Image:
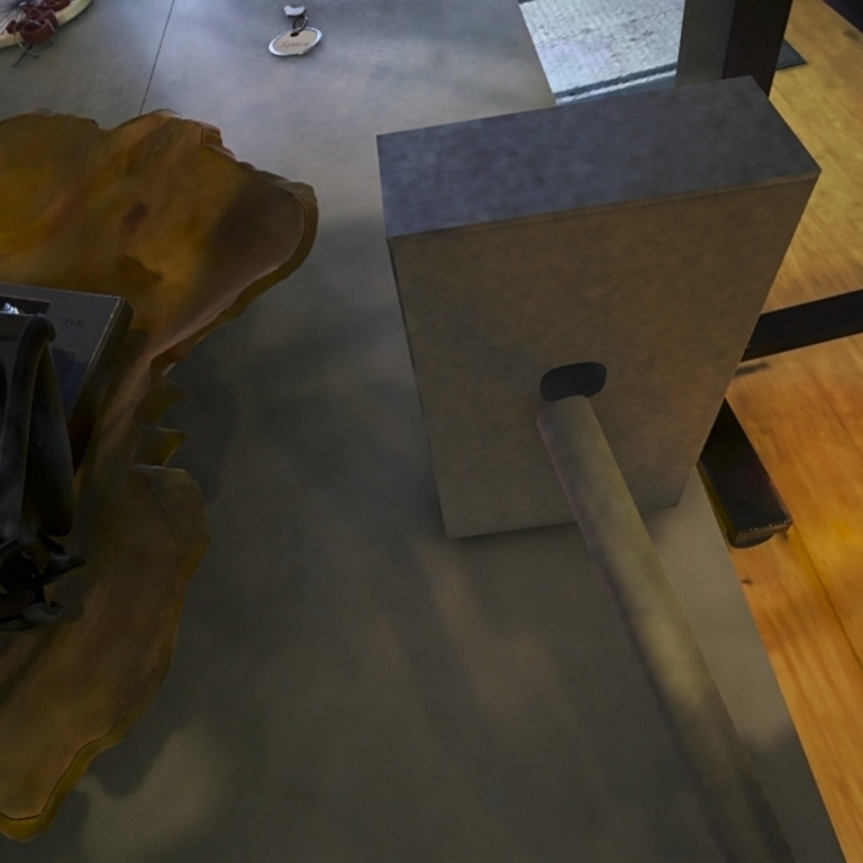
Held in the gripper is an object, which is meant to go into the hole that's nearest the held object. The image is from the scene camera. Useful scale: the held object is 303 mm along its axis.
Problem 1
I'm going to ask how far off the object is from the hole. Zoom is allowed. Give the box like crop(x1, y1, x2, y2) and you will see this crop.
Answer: crop(460, 310, 740, 590)
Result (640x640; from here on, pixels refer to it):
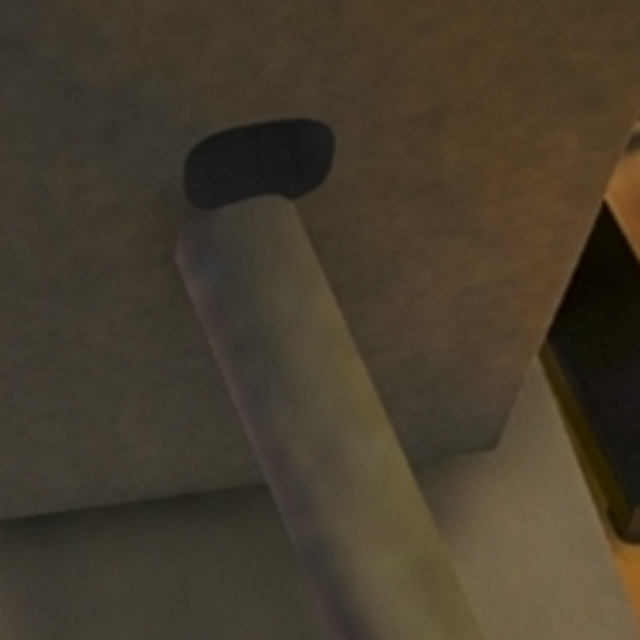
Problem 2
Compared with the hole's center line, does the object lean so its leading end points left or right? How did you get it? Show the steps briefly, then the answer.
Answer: Leading end at [228, 221]
30 mm back along its center line: [366, 543]
If it were straight, that would be at [312, 533]
The difference has a component of 49.6 px right
At about 13.11 px/mm, that's 49.6 / 13.11 = 3.8 mm
Its rear end leans asin(3.8 / 30) = 7° that way, so its leading end points left
Answer: left
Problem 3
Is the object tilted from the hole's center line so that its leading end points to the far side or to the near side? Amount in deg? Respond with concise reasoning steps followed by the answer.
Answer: If it were straight, the object would be seen about 55° from end-on
It's seen about 68° from end-on
Its rear end leans 68 - 55 = 13° to the far side, so its leading end points to the near side
Answer: 13° to the near side
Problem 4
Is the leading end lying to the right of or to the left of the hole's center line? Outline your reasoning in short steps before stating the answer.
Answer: Leading end at [228, 221], hole at [258, 166]
Gap along the axis ≈ 5.3 mm
Pushed straight in, it lands at [216, 174]
Its miss has a component of 42.6 px left
Scale that way ≈ 11.38 px/mm
Offset = 42.6 / 11.38 = 3.7 mm
Answer: left
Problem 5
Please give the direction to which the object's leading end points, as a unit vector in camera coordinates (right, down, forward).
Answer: [-0.29, -0.87, 0.41]
